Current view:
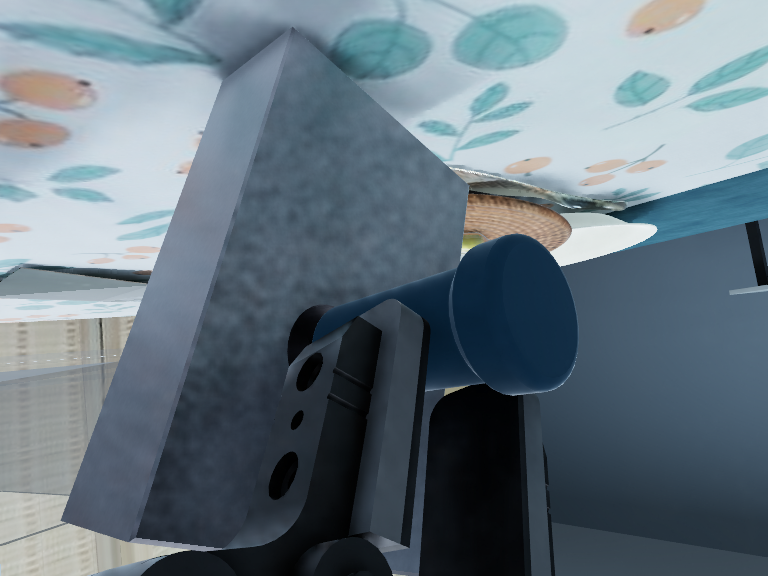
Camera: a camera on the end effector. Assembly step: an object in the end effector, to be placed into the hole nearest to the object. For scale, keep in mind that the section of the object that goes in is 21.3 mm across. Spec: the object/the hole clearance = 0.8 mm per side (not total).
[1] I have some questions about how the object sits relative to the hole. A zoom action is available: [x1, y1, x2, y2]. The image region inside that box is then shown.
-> [250, 130, 690, 570]
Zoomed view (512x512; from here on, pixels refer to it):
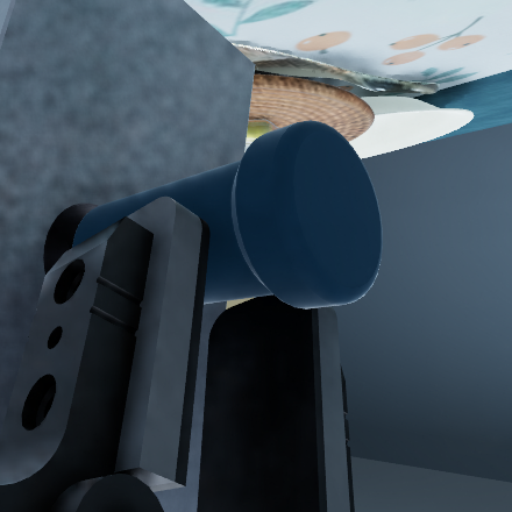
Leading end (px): [116, 258]
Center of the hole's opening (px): [90, 260]
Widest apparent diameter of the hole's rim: 116 px
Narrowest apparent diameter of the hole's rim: 87 px
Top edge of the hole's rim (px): [83, 202]
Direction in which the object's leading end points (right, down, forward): [-0.69, 0.23, 0.68]
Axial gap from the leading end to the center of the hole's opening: 7.0 mm
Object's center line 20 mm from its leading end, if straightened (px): [196, 247]
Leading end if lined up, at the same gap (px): [114, 257]
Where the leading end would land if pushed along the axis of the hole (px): [91, 262]

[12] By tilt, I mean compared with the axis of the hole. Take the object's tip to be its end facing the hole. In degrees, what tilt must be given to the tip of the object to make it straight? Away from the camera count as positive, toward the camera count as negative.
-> -2°

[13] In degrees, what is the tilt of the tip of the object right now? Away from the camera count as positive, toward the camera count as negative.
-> +2°
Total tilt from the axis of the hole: 4°
